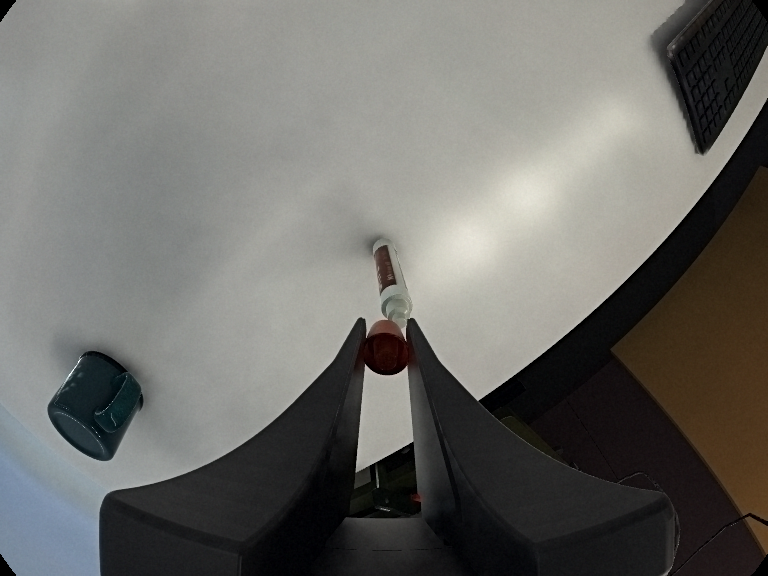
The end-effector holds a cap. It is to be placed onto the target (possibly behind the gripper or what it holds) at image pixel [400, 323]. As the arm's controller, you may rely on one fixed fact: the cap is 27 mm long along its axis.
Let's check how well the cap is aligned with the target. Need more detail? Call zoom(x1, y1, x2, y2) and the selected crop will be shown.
zoom(340, 270, 460, 390)
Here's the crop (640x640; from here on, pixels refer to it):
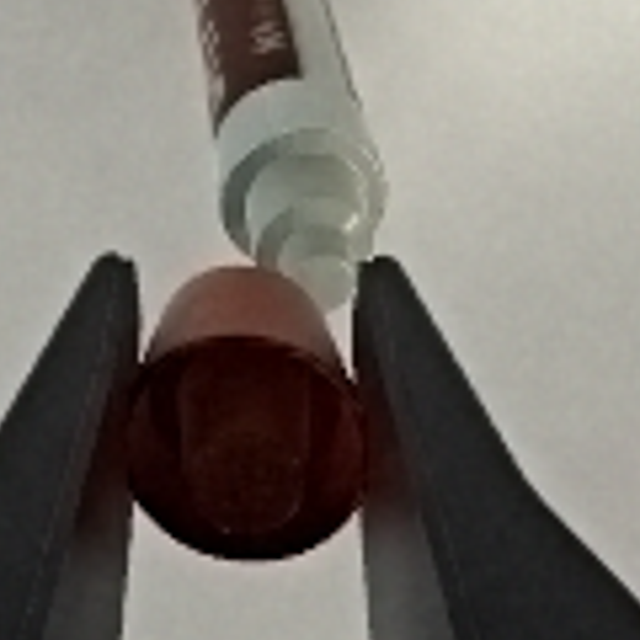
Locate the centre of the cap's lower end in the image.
(245, 344)
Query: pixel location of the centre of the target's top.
(322, 286)
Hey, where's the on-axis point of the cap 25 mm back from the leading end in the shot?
(225, 480)
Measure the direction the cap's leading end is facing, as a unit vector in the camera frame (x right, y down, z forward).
[0.06, -0.25, 0.97]
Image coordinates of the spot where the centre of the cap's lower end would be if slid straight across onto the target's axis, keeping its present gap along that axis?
(349, 381)
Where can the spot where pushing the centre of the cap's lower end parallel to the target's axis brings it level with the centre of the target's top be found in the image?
(226, 250)
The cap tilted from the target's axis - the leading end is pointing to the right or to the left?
right
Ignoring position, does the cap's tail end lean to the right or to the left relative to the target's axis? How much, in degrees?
left, 6.9 degrees
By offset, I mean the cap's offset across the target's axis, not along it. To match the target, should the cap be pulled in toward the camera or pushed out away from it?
Pushed out
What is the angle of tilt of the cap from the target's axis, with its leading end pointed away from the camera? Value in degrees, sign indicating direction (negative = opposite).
+14.8
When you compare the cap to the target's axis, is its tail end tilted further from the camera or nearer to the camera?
nearer
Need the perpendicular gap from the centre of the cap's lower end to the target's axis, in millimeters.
10 mm
